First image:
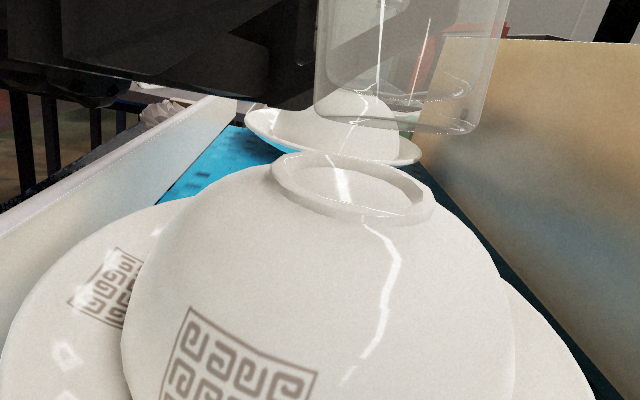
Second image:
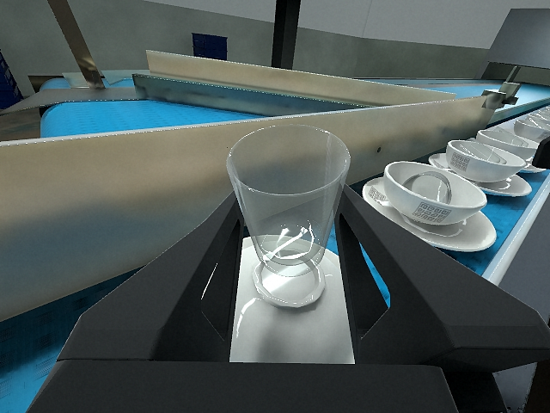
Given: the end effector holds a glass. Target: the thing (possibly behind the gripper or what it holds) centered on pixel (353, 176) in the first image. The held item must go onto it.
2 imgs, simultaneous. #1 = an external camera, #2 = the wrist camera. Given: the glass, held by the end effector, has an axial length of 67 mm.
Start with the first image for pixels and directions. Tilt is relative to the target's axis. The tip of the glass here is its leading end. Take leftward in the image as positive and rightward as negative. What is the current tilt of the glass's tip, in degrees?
-6°
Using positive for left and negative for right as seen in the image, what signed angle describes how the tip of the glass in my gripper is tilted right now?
-6°
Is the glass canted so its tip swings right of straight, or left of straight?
Right
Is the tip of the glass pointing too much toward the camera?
Yes
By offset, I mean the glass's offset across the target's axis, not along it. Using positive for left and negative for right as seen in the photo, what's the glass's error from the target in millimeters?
-6.3 mm
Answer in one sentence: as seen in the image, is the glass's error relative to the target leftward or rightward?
Its error is rightward.
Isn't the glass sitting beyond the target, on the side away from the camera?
No
